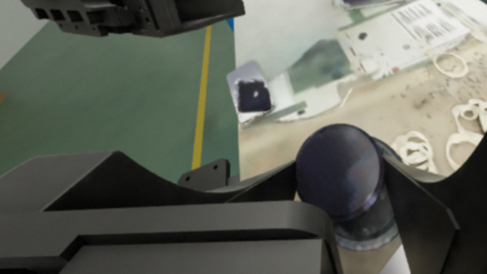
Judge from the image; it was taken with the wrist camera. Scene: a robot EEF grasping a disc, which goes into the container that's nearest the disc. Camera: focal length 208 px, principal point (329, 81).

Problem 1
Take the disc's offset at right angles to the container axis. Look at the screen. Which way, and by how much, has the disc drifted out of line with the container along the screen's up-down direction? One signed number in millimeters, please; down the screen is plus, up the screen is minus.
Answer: -7.1 mm
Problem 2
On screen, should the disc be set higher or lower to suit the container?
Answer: lower
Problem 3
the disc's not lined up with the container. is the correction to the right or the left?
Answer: to the right
